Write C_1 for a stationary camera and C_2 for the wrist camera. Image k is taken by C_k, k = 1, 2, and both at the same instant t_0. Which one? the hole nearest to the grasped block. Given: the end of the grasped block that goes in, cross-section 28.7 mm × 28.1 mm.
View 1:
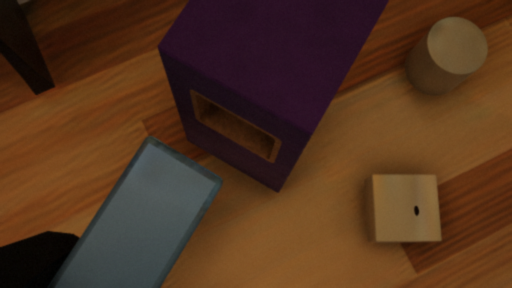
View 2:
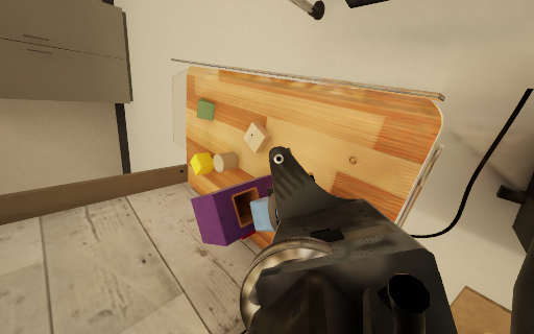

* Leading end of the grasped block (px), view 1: (188, 161)
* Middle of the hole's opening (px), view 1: (234, 129)
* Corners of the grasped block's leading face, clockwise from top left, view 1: (148, 132), (225, 179), (222, 185), (156, 145)
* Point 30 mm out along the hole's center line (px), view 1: (188, 204)
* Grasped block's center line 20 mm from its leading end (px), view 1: (155, 212)
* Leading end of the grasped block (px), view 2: (261, 212)
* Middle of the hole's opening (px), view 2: (248, 206)
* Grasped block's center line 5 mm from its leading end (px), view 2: (265, 212)
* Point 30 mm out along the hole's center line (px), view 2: (268, 204)
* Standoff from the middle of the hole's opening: 18 mm
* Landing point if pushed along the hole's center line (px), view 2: (250, 213)
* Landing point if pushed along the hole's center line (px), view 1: (215, 117)

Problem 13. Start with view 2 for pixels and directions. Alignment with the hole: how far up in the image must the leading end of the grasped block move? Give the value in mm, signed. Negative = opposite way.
8

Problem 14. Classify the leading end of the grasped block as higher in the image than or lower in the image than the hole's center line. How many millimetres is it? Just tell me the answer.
8 mm lower

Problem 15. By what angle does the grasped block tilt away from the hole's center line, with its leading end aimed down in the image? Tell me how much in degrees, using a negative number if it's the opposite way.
0

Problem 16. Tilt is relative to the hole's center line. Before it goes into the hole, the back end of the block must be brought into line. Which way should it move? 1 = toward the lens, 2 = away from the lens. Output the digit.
1

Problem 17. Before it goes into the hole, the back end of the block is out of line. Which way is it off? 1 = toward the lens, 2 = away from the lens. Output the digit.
2
